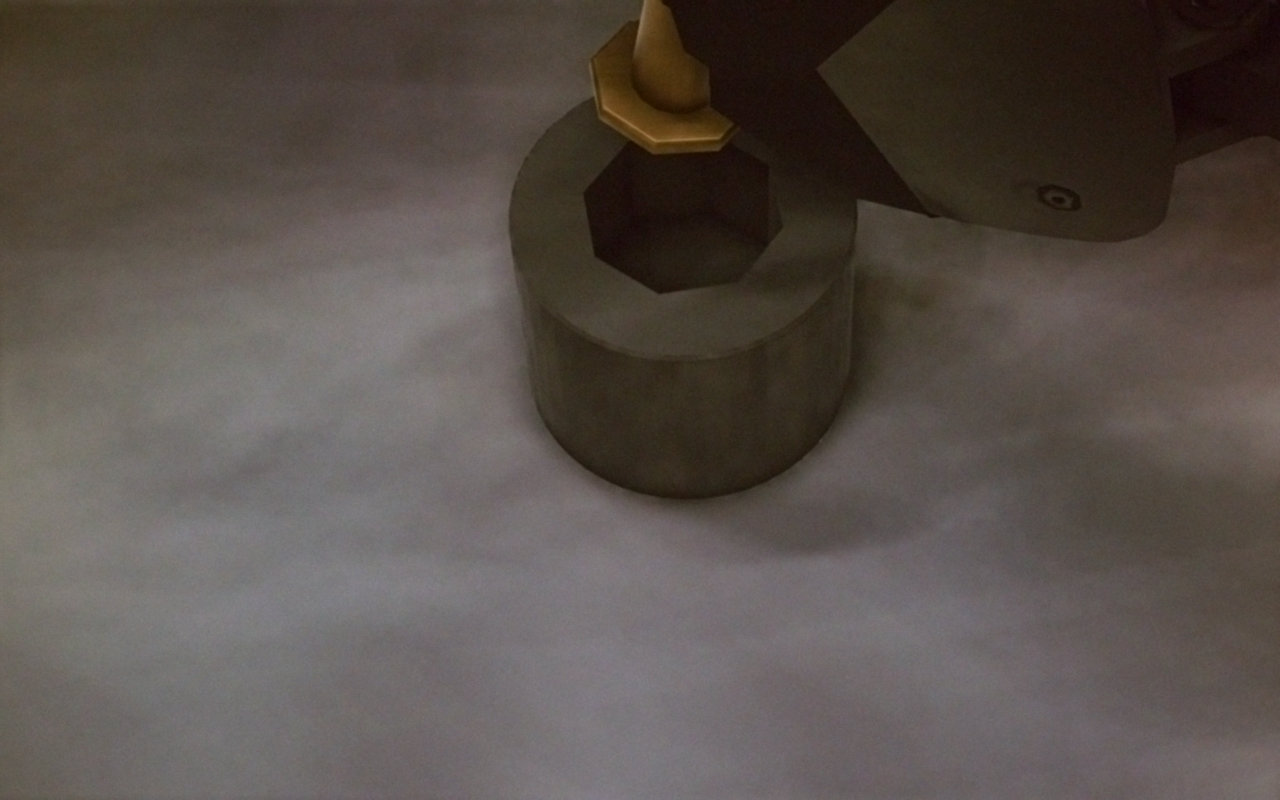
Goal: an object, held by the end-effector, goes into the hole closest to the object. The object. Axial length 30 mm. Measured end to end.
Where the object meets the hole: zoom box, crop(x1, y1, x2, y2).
crop(380, 0, 810, 430)
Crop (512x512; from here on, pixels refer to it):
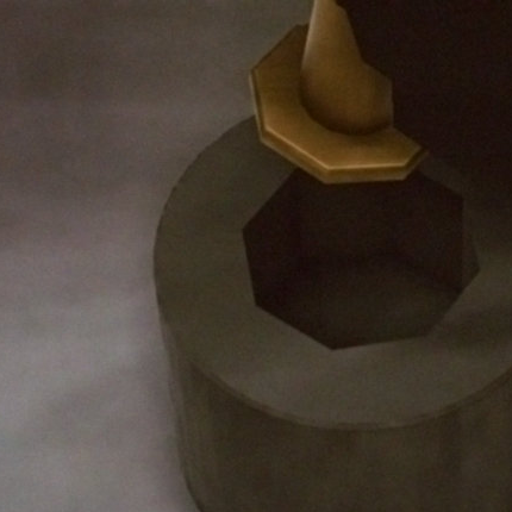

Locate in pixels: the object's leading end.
(347, 109)

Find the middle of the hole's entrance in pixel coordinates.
(360, 250)

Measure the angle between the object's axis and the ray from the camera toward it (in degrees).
39°

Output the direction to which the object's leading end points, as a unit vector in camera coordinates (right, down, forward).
[-0.13, 0.52, 0.84]

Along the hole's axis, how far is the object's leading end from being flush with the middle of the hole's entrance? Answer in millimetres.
19.6 mm

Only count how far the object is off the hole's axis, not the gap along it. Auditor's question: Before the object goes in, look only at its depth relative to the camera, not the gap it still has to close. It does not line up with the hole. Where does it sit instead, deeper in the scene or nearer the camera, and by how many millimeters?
Deeper in the scene, 2.5 mm

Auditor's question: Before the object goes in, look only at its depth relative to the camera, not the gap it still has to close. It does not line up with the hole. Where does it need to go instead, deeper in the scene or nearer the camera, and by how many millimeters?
Nearer the camera, 2.5 mm

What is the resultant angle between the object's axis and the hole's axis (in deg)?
10°
